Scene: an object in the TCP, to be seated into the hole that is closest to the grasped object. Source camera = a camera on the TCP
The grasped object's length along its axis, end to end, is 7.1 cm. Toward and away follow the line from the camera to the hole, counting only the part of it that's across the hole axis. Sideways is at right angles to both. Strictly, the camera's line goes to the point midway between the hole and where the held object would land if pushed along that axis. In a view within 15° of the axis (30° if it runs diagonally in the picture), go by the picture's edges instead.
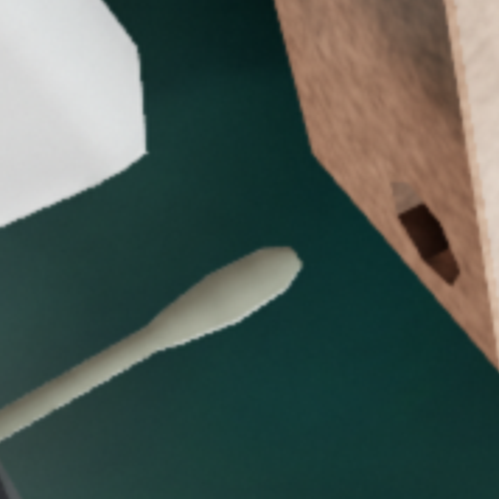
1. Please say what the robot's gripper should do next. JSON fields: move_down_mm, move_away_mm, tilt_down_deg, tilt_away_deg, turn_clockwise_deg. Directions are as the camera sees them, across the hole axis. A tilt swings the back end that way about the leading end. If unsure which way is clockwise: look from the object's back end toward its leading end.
{"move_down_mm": 2.7, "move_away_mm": 2.5, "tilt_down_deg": -4, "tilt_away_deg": -1, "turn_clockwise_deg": 0}
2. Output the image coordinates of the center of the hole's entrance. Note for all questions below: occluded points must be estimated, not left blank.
(423, 231)
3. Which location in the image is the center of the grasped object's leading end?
(295, 256)
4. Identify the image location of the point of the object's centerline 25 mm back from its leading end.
(40, 401)
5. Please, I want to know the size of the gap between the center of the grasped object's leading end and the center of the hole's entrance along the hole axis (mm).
11.7 mm
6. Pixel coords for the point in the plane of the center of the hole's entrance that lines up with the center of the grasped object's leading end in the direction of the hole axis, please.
(415, 199)
